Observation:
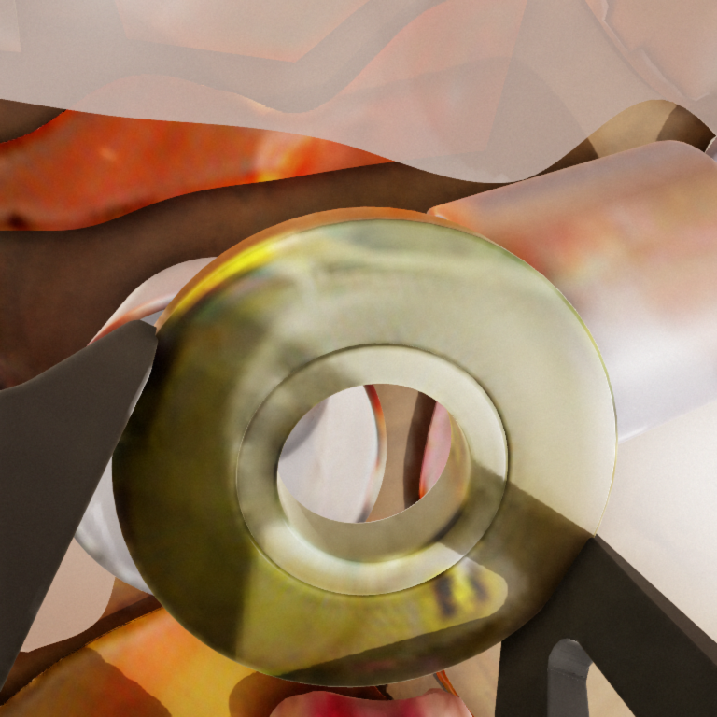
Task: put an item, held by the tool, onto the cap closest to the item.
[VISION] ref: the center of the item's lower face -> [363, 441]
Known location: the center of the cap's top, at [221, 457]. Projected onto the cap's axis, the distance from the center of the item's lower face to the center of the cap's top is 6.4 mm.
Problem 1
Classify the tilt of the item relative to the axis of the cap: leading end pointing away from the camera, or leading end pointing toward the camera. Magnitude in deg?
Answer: Toward, 2 degrees

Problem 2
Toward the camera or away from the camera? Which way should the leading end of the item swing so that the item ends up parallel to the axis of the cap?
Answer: Away

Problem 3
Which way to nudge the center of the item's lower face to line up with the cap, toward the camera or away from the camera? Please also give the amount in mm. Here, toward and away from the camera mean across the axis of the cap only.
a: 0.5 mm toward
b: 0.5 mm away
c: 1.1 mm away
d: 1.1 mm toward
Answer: c

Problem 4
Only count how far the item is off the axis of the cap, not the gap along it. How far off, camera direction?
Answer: 1.1 mm too close to the camera.

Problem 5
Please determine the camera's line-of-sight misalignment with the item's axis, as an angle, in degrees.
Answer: 25 degrees

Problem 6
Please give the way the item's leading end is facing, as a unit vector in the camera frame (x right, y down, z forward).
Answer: [-0.14, -0.31, 0.94]

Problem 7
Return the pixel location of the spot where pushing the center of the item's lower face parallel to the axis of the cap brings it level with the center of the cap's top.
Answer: [355, 423]

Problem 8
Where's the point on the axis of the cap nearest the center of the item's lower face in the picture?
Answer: [220, 478]
